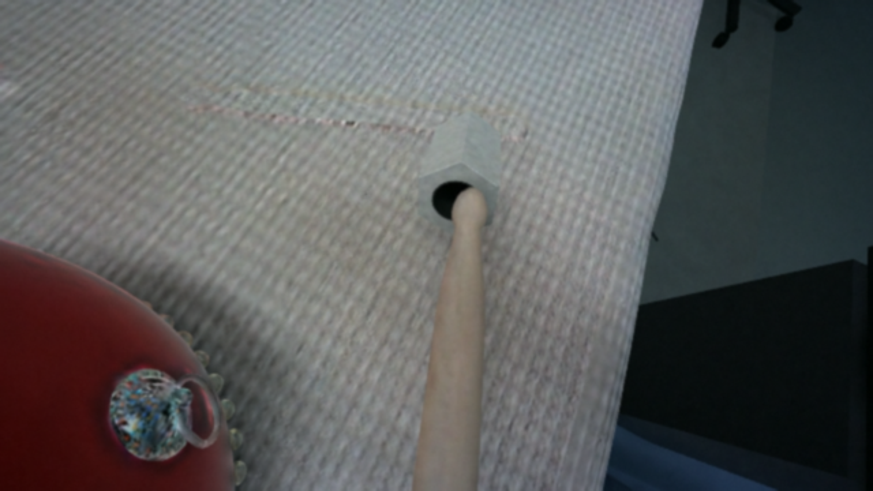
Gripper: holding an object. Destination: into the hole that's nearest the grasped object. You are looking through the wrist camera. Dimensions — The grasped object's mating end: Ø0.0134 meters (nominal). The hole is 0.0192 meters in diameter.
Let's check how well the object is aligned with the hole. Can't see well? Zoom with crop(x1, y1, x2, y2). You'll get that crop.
crop(390, 140, 590, 340)
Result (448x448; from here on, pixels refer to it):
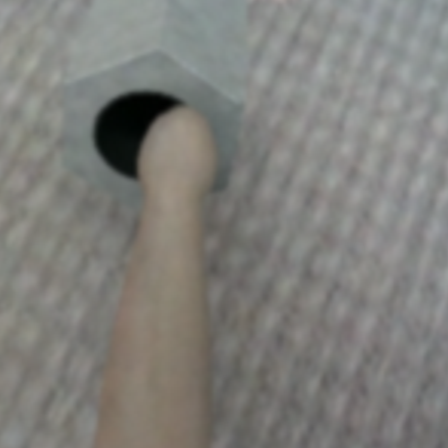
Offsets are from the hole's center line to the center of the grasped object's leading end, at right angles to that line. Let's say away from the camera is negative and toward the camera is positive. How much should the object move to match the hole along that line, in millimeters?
-6.6 mm
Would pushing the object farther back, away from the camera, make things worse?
No
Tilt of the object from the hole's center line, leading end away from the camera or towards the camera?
Towards
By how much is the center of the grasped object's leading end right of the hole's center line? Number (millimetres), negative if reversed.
5.6
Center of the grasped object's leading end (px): (183, 114)
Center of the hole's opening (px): (148, 138)
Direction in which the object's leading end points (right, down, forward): [0.13, -0.83, 0.53]
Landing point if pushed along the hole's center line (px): (183, 112)
